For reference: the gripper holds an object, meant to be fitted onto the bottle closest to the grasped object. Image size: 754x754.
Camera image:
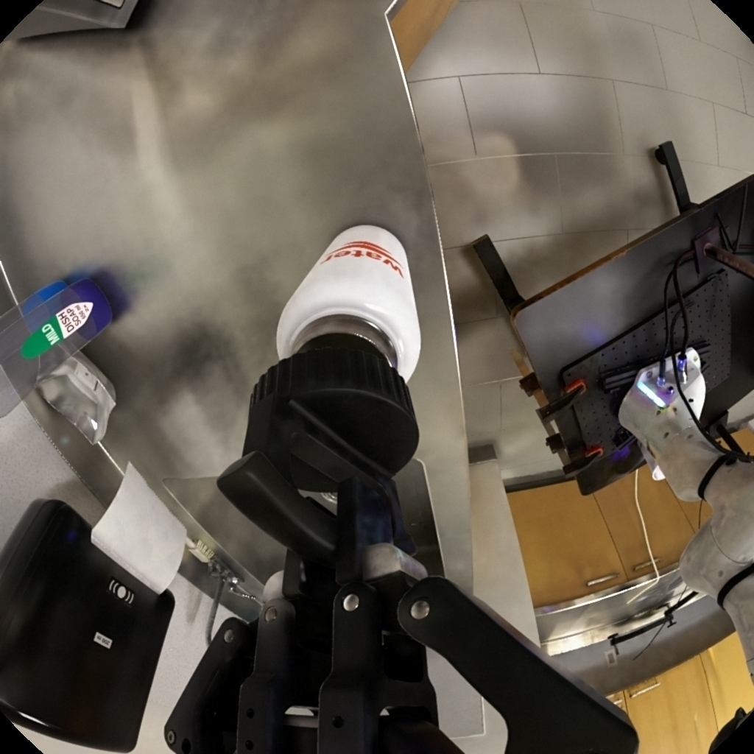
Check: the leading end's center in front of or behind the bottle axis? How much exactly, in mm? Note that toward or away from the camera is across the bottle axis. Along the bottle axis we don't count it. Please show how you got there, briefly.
Leading end at (330, 410), bottle at (340, 379)
Gap along the axis ≈ 36.8 mm
Pushed straight on, it lands at (340, 365)
Its miss has a component of 13.7 px toward the viewer
Scale that way ≈ 1.6 px/mm
Offset = 13.7 / 1.6 = 8.6 mm
Final answer: 8.6 mm in front

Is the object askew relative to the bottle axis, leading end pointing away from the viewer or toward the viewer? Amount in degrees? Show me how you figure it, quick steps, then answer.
Leading end at (330, 410)
30 mm back along its center line: (334, 470)
If it were straight, that would be at (319, 462)
The difference has a component of 5.9 px away from the viewer
At about 1.75 px/mm, that's 5.9 / 1.75 = 3.4 mm
Its tail end leans asin(3.4 / 30) = 7° that way, so its leading end points toward the viewer
Final answer: 7° toward

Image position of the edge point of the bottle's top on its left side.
(287, 367)

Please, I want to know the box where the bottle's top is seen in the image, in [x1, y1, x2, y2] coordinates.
[287, 330, 394, 420]

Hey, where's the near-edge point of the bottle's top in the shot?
(351, 331)

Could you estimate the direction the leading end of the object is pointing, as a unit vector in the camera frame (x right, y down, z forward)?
[-0.13, -0.67, 0.73]

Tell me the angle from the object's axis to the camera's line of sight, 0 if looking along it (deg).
48

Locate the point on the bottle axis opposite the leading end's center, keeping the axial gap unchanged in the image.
(330, 425)
